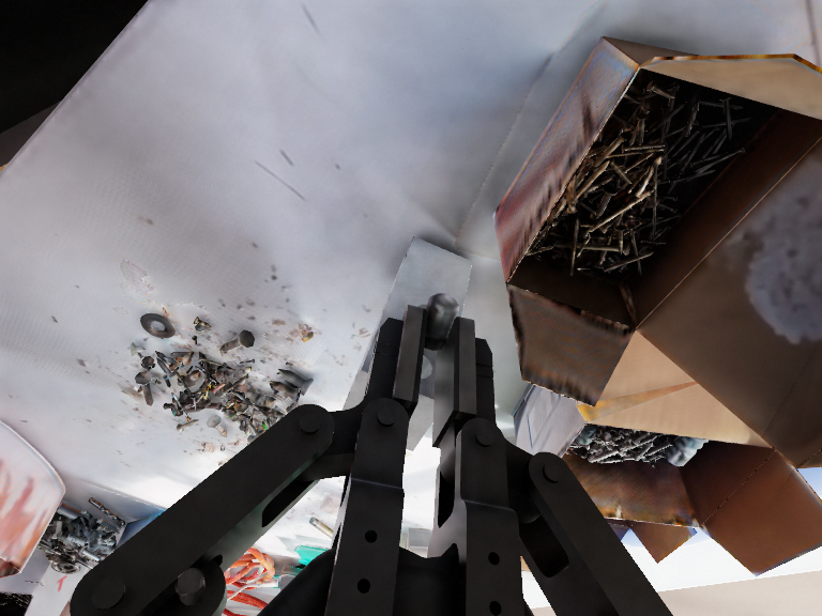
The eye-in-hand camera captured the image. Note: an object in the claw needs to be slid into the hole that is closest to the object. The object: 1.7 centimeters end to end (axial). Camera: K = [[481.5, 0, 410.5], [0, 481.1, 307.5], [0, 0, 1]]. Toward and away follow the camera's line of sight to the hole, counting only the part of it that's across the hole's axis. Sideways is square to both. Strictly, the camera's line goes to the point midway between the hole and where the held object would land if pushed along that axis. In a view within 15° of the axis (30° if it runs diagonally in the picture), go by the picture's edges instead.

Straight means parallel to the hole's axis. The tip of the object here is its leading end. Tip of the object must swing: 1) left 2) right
1
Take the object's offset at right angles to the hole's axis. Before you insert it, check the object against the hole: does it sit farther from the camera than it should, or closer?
Closer
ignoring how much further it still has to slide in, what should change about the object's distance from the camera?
make it farther
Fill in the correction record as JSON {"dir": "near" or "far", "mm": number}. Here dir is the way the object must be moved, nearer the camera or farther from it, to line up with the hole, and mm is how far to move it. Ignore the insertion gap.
{"dir": "far", "mm": 2.8}
